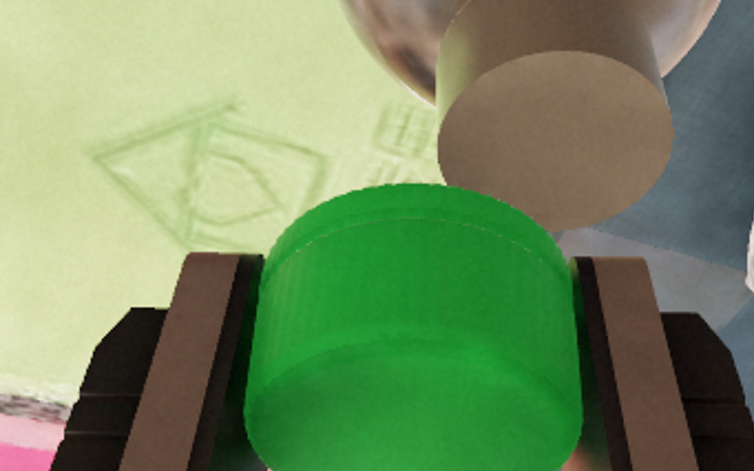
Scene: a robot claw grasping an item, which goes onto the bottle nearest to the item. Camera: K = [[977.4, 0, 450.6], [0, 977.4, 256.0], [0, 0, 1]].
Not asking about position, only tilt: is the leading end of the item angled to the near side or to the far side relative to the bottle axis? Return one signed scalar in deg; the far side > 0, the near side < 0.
-0.2

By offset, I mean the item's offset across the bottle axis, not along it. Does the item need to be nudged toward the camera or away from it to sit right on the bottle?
Toward it

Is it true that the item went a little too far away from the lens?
Yes

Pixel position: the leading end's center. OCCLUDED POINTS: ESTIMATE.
[417, 291]

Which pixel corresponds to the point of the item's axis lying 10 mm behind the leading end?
[415, 372]

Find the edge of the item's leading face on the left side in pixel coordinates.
[265, 297]

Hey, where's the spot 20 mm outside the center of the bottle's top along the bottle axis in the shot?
[571, 288]

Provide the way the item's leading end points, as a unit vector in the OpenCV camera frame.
[0.00, -0.73, 0.68]

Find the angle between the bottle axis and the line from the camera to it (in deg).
41.3

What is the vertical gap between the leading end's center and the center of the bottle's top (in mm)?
16.9

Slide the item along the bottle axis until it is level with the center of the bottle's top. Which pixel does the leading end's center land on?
[419, 176]

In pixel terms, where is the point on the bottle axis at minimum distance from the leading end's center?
[568, 264]
